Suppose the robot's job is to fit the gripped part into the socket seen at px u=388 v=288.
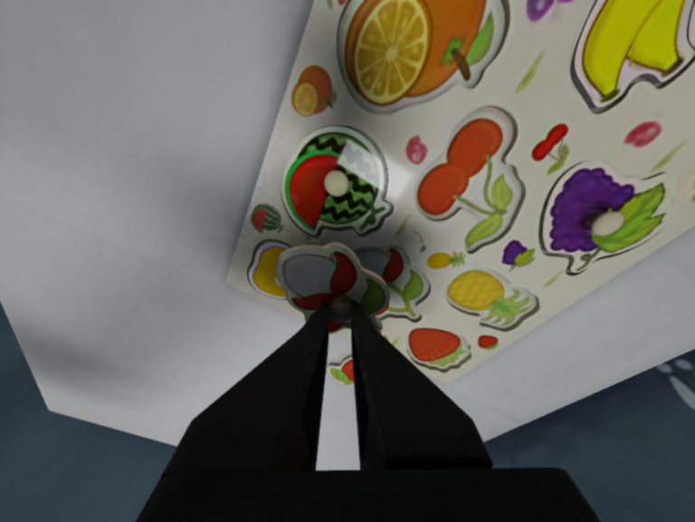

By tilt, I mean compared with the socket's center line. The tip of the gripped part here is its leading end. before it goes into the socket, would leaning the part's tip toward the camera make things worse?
yes
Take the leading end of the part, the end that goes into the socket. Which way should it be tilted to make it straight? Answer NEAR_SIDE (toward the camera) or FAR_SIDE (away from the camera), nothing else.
FAR_SIDE
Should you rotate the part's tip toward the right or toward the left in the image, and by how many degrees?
Toward the right, 4°
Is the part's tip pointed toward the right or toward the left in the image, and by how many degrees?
Toward the left, 4°
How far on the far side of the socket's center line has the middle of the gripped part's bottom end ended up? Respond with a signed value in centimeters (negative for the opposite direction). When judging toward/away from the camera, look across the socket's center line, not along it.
-1.87
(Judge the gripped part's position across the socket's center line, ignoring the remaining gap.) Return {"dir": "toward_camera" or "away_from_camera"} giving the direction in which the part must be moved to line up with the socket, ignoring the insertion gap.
{"dir": "away_from_camera"}
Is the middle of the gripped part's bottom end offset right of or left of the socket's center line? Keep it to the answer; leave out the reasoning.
left
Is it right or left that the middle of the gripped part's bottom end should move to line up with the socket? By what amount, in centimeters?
right, 3.17 cm
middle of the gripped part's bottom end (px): [338, 293]
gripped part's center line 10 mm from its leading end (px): [337, 307]
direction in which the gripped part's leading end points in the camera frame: [-0.01, -0.57, 0.82]
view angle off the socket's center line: 37°
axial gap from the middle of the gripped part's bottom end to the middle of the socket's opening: 3.00 cm
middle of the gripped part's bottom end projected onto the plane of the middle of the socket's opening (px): [342, 266]
